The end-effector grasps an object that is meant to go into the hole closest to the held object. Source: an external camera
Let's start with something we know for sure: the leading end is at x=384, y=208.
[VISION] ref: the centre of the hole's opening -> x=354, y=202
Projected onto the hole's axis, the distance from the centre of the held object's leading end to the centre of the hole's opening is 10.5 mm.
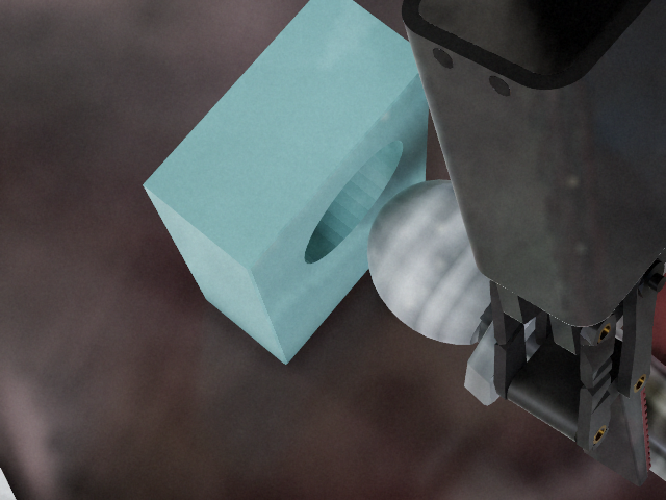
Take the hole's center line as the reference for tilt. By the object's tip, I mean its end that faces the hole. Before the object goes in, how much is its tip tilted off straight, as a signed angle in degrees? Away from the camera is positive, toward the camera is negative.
+2°
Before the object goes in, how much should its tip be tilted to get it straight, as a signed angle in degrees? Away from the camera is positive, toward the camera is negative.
-2°
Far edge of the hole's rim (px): x=367, y=212
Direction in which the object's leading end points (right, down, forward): [-0.76, -0.61, 0.25]
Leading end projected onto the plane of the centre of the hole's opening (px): x=361, y=191
